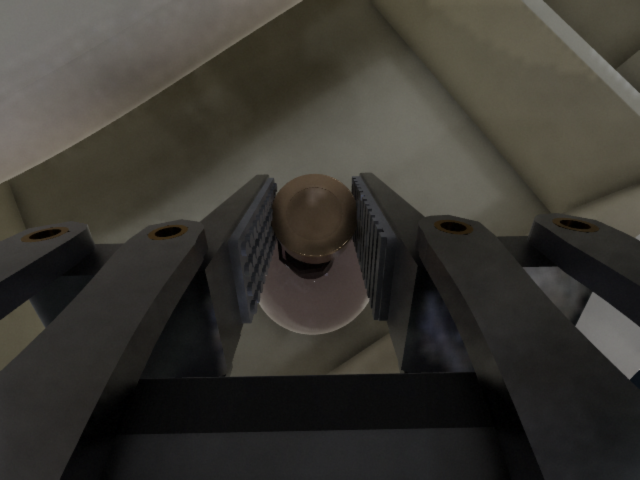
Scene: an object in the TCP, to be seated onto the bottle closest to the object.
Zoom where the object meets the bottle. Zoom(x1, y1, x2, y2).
zoom(230, 150, 380, 300)
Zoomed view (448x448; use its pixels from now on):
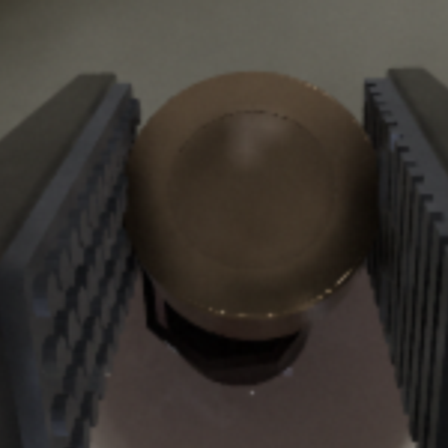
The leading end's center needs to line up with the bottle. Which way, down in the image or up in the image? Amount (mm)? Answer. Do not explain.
down, 6.5 mm
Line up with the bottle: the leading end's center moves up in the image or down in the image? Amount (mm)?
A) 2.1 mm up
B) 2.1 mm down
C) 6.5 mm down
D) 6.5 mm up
C
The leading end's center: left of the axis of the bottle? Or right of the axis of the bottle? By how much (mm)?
right, 3.2 mm
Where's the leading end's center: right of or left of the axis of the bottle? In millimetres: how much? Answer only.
right, 3.2 mm
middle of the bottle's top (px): [229, 280]
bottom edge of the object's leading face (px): [254, 341]
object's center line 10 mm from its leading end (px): [253, 201]
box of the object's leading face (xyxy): [140, 120, 369, 340]
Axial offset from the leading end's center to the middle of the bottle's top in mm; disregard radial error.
Can't tell exactly when looking along the axis: probably 0 to 8 mm. A side view would settle it.
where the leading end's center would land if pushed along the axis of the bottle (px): [255, 230]
